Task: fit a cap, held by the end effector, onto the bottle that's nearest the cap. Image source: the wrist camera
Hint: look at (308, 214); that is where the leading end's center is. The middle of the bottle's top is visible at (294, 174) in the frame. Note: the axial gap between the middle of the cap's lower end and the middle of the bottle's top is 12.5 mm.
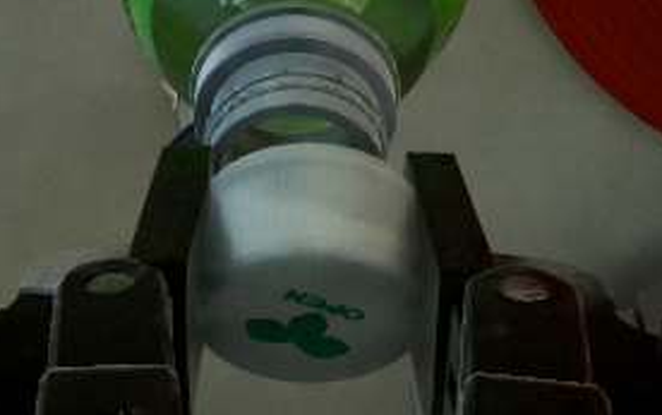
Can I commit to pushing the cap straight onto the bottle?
No. Tilt the cap's tail end 8.1° toward the viewer, pivoting on its leading end. Move the cap 1.9 mm to the left and 3.7 mm away from the viewer. Then slide it straight on.
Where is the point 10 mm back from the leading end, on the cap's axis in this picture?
(309, 275)
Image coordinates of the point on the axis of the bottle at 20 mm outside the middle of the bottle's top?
(294, 275)
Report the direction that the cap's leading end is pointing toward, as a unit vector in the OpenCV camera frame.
[0.03, -0.72, 0.70]
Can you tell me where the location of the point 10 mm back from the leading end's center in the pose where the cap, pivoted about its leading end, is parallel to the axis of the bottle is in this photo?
(309, 268)
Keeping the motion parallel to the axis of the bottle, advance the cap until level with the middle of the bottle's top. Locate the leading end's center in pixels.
(307, 154)
